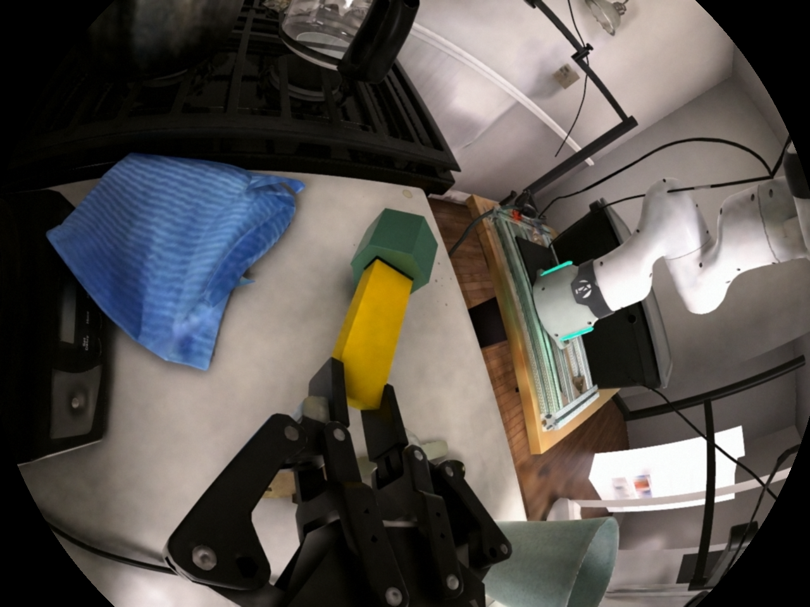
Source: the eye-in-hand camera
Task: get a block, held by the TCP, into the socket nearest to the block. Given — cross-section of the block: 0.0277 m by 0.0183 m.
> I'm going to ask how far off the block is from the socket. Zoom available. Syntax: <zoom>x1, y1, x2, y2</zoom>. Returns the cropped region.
<zoom>300, 220, 530, 450</zoom>
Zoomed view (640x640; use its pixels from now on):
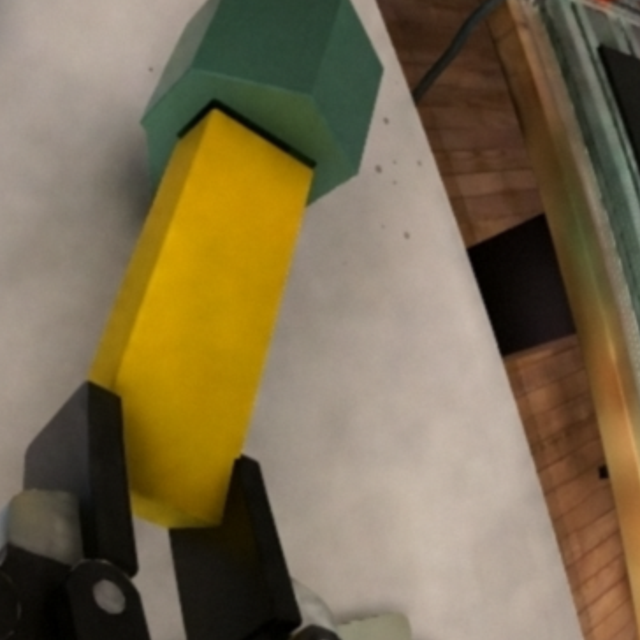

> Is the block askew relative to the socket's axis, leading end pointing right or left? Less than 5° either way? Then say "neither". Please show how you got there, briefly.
Leading end at (244, 155)
50 mm back along its center line: (182, 348)
If it were straight, that would be at (176, 350)
The difference has a component of 5.3 px right
At about 5.08 px/mm, that's 5.3 / 5.08 = 1.0 mm
Its tail end leans asin(1.0 / 50) = 1° that way, so its leading end points left
=> neither

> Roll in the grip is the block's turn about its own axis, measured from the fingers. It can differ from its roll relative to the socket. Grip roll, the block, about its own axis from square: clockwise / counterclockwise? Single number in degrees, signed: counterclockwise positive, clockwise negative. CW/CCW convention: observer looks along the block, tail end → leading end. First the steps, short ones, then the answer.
Across its leading end, its midline runs from (194, 124) to (292, 185)
Square in the fingers, that would run from (198, 121) to (287, 188)
So it's rolled about 8° counterclockwise
=> 8

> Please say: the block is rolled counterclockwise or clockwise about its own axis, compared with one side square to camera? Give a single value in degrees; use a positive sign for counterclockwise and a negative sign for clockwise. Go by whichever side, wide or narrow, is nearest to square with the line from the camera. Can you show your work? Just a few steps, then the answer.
Across its leading end, its midline runs from (194, 124) to (292, 185)
Square to the camera, that would run from (187, 137) to (302, 174)
So it's rolled about 21° clockwise
=> -21

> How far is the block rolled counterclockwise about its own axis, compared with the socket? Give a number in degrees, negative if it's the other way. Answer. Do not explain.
-1

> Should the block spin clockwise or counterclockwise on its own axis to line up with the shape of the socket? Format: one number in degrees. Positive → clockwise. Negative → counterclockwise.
-1

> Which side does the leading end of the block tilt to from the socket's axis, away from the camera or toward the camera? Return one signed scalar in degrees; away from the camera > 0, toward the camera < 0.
2

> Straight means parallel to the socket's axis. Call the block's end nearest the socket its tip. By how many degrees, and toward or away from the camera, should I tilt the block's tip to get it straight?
2 degrees, toward the camera.
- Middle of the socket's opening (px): (245, 149)
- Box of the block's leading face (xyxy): [175, 105, 315, 201]
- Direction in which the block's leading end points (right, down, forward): [0.21, -0.80, 0.56]
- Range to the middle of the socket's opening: 18.6 cm
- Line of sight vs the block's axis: 52°
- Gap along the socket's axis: 2.0 mm
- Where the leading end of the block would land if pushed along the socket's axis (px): (247, 149)
